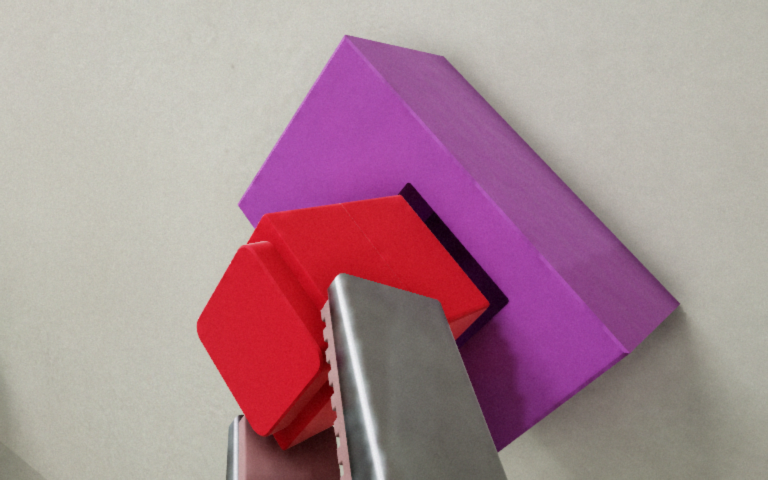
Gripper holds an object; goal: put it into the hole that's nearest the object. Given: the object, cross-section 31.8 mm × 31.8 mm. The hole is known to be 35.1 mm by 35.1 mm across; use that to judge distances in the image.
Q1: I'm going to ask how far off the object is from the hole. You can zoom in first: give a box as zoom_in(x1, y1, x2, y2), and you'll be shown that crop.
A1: zoom_in(180, 10, 650, 480)
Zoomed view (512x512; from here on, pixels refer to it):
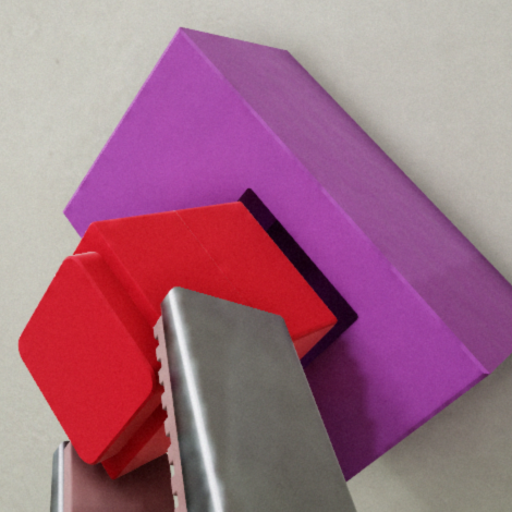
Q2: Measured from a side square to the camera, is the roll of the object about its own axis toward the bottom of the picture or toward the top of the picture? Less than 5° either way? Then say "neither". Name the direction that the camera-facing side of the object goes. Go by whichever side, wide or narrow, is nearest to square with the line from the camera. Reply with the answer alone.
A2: Up
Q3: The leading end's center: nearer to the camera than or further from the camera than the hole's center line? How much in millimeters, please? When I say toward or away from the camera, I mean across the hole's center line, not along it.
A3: Nearer, 0.2 mm
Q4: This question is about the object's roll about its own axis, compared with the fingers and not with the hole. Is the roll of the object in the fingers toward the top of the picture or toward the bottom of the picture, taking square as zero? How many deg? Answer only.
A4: Down, 1°
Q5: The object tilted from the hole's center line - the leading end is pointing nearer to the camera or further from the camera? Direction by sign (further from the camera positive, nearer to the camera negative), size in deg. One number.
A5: -4
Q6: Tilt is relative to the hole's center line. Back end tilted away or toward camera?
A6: away
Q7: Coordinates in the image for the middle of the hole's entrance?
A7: (251, 303)
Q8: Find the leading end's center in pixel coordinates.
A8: (245, 307)
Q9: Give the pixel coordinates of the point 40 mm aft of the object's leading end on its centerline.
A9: (94, 357)
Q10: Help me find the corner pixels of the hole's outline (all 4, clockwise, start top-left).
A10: (249, 186), (359, 317), (253, 415), (162, 292)
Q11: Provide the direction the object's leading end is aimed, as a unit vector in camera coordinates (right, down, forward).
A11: [0.64, -0.14, 0.75]
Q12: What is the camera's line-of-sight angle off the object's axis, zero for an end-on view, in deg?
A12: 41°
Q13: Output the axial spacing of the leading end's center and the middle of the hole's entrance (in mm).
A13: 2.9 mm
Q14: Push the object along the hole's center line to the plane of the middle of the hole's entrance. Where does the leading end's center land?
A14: (252, 304)
